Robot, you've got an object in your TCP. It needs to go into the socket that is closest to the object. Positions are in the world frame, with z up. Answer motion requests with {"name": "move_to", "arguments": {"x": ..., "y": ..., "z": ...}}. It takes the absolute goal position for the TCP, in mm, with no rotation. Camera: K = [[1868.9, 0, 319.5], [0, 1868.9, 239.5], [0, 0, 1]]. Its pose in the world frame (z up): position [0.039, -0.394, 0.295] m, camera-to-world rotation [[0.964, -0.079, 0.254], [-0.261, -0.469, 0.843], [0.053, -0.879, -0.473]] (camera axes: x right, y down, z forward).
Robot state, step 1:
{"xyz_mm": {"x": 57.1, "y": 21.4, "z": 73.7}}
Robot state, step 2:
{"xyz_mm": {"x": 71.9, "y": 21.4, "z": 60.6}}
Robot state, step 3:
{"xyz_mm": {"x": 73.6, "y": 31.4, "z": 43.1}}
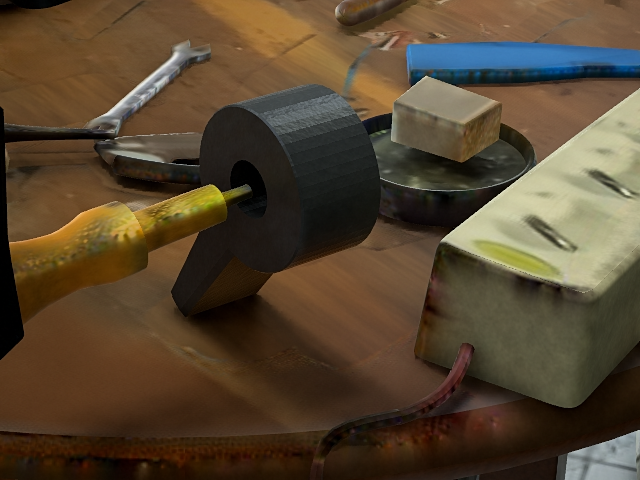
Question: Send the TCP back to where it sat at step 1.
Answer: {"name": "move_to", "arguments": {"x": 57.1, "y": 21.4, "z": 73.7}}

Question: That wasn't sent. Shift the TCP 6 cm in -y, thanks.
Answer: {"name": "move_to", "arguments": {"x": 73.6, "y": -28.6, "z": 43.1}}
